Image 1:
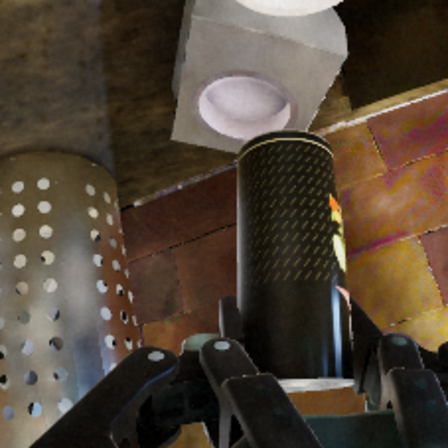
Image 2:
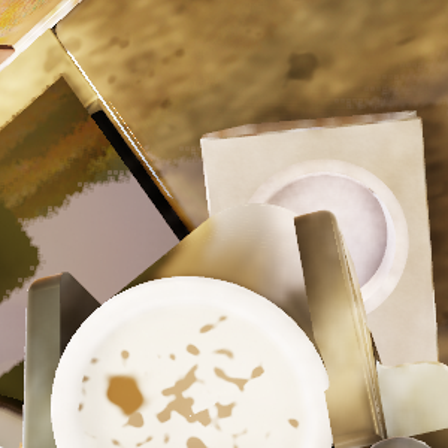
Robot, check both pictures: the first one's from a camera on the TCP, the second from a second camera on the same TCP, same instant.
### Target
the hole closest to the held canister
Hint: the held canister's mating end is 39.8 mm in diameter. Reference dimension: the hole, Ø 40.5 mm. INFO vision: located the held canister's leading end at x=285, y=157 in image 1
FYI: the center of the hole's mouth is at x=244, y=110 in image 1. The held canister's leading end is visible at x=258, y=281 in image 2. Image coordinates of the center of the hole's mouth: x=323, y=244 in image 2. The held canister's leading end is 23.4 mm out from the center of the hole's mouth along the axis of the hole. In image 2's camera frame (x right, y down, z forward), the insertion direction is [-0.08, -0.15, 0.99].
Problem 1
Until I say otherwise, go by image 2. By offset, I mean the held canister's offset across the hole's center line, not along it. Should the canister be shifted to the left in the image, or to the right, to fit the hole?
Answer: It should be shifted to the right.
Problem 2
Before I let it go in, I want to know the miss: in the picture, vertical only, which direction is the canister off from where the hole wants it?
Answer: Down
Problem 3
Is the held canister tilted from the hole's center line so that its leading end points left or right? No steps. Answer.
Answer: Right
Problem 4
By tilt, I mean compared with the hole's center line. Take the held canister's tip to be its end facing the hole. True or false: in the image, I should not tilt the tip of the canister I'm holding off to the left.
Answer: False
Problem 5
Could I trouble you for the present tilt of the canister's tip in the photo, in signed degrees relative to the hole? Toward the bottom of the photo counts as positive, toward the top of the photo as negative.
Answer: +2°
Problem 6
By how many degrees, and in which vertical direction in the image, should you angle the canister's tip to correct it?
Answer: 2° up
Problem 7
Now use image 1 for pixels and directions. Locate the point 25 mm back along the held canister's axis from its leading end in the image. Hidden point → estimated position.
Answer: x=289, y=211
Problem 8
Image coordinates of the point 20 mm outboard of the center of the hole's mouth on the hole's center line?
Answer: x=239, y=144
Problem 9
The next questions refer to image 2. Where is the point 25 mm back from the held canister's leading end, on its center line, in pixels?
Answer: x=245, y=305
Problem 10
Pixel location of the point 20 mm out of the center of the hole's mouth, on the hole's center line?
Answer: x=331, y=259
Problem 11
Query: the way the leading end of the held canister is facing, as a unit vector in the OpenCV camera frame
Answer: [0.05, -0.12, 0.99]
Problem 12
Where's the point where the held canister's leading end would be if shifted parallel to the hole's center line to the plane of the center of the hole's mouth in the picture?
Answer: x=256, y=261
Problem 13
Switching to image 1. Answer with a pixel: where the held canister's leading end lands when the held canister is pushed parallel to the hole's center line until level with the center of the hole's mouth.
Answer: x=287, y=116
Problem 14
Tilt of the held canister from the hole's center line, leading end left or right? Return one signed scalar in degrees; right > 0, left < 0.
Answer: -7
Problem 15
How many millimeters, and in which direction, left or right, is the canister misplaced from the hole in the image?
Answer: 19.2 mm, right
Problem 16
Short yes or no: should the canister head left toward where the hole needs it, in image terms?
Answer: Yes
